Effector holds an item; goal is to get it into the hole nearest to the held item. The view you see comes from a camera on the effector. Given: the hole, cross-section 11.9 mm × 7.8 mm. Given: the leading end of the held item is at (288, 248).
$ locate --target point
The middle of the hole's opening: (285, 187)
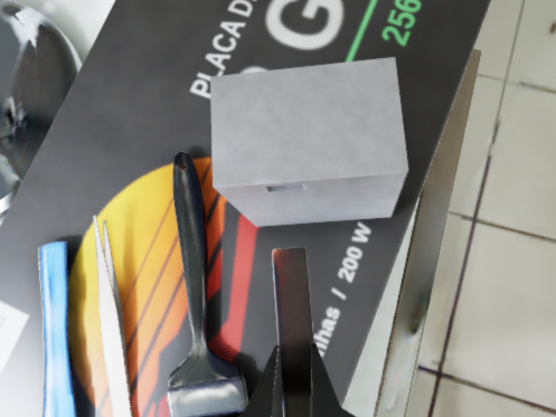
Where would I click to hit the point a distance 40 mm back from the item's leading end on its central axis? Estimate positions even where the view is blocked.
(299, 390)
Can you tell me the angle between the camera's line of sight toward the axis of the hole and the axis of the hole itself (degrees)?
77°
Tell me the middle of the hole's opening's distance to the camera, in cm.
17.7 cm
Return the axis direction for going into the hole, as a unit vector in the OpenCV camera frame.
[-0.05, -0.96, 0.27]
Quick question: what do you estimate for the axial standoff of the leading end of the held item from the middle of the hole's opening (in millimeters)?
19 mm
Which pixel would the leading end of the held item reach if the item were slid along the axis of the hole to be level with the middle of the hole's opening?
(285, 188)
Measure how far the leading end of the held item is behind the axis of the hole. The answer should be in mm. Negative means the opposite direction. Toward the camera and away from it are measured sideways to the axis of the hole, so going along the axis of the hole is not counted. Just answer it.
0
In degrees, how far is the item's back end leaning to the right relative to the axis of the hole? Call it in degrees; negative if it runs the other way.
1
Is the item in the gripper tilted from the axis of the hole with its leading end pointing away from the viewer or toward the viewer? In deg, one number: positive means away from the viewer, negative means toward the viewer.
0
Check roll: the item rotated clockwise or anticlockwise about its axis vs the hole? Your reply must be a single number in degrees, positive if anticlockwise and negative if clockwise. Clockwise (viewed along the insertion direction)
-9
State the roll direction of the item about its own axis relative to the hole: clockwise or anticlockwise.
Clockwise
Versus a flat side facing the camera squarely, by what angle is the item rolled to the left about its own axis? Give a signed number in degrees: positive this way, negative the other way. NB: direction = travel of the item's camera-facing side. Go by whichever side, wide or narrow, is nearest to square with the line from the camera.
-3
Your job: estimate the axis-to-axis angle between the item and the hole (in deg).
1°
